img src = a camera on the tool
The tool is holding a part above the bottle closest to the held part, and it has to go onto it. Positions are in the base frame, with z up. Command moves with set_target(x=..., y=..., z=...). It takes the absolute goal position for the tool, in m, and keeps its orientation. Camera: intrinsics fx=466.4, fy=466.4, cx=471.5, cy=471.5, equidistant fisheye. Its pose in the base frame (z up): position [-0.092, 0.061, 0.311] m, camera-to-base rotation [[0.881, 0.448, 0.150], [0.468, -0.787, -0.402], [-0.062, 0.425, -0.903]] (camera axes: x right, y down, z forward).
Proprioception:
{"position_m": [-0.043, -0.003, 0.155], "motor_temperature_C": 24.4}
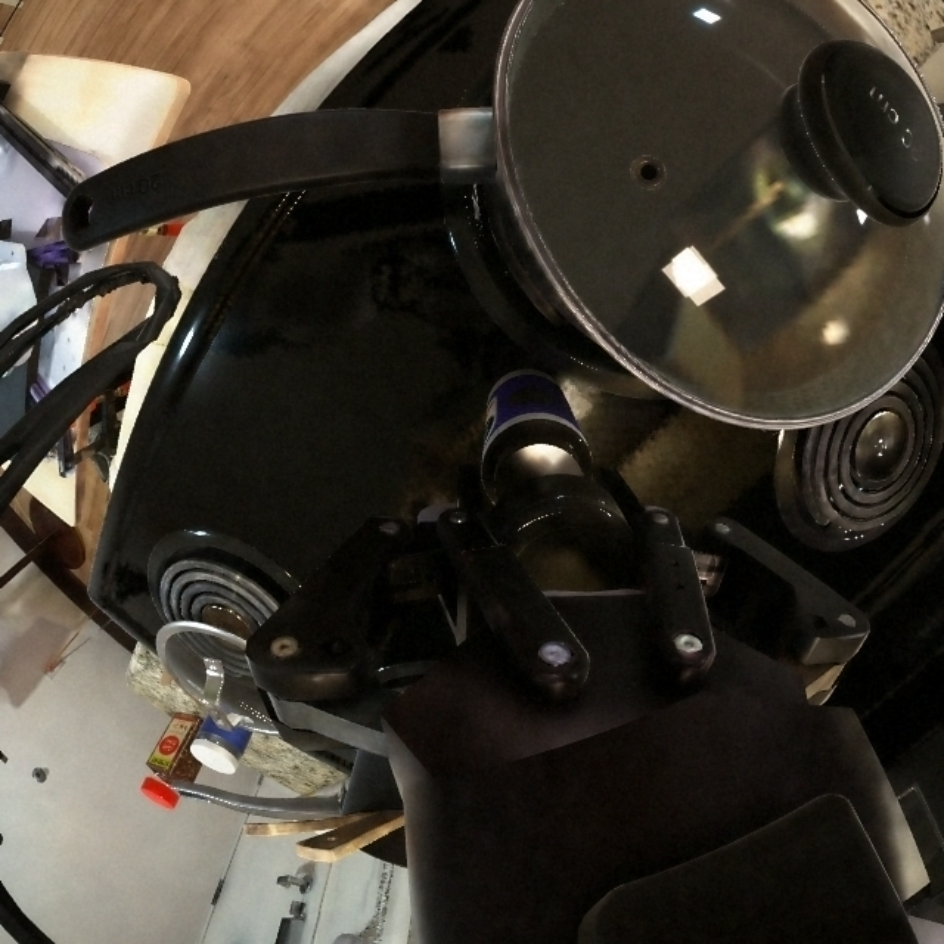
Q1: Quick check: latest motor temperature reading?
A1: 24.4 C

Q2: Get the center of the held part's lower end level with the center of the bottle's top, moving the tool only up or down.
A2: set_target(x=-0.043, y=-0.003, z=0.121)
